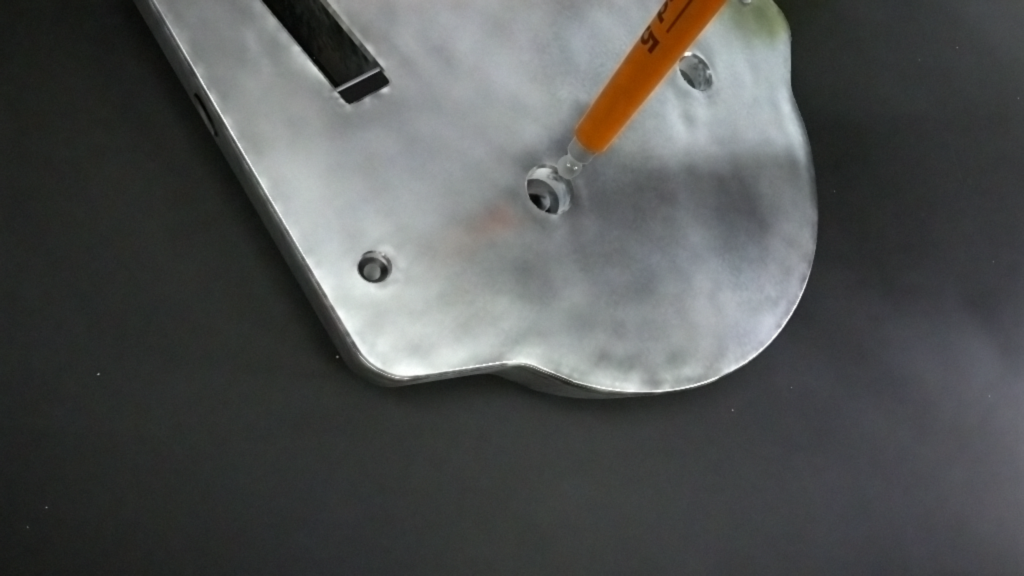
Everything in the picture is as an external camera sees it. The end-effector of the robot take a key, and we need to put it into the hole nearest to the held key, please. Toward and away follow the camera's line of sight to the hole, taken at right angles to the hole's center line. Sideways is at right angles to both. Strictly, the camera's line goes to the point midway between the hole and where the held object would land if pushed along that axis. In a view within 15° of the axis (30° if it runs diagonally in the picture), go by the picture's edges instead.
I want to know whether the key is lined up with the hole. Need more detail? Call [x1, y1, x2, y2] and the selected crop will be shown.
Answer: [460, 70, 650, 260]
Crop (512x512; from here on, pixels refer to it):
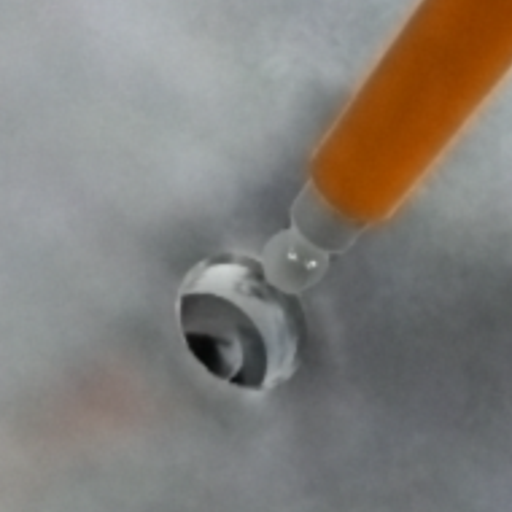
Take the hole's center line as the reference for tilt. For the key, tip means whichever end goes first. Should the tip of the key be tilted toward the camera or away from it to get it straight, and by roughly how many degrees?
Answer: Away from the camera, 8.9°
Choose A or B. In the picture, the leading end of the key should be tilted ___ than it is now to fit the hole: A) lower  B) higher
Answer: B
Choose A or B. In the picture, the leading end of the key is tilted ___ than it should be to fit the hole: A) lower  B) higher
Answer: A
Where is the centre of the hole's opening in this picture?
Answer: [242, 321]
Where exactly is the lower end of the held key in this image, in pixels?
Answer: [282, 275]
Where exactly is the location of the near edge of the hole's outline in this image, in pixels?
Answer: [202, 358]
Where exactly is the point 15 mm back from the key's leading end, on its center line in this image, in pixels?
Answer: [376, 152]
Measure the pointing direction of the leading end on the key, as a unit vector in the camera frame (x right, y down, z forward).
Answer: [-0.39, 0.43, 0.82]
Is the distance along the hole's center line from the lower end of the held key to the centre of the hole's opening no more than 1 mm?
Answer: No
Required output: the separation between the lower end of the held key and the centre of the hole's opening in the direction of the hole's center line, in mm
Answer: 8 mm
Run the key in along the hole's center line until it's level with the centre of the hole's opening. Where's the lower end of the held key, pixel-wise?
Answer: [241, 314]
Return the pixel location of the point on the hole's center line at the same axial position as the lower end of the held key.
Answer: [284, 283]
